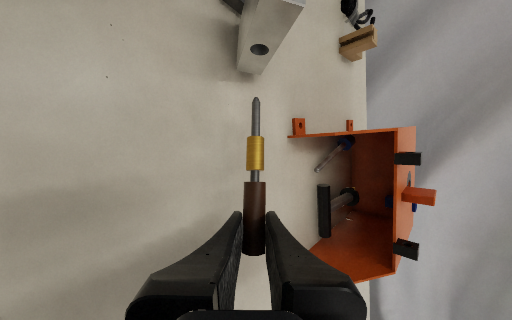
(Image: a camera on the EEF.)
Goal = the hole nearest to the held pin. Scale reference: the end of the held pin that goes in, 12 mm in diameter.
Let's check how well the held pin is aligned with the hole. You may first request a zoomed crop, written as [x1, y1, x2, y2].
[180, 0, 340, 160]
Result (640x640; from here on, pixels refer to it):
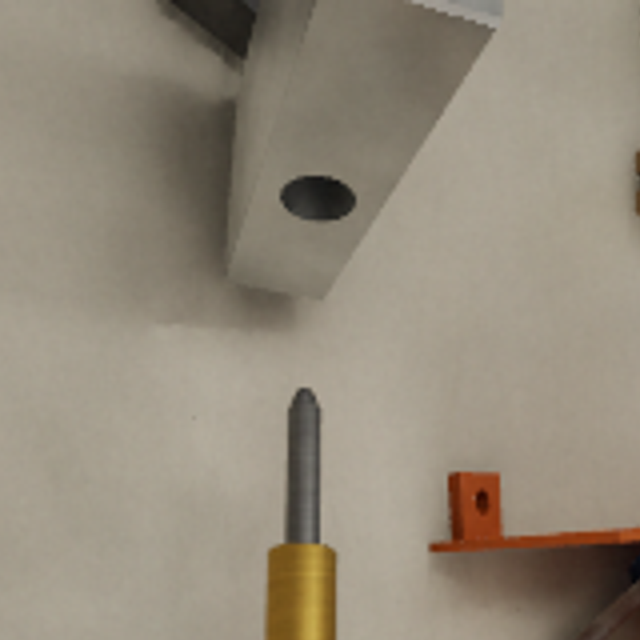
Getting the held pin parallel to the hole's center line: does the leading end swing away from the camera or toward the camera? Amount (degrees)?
8° toward
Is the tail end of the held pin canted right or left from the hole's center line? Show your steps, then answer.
Leading end at (304, 391)
30 mm back along its center line: (302, 556)
If it were straight, that would be at (292, 560)
The difference has a component of 8.9 px right
At about 5.8 px/mm, that's 8.9 / 5.8 = 1.5 mm
Its tail end leans asin(1.5 / 30) = 3° that way, so its leading end points left
So: right
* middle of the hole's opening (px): (318, 199)
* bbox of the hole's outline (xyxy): [280, 175, 355, 221]
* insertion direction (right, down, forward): [0.07, -1.00, 0.02]
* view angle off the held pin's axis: 62°
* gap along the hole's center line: 34.1 mm
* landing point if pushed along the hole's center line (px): (318, 199)
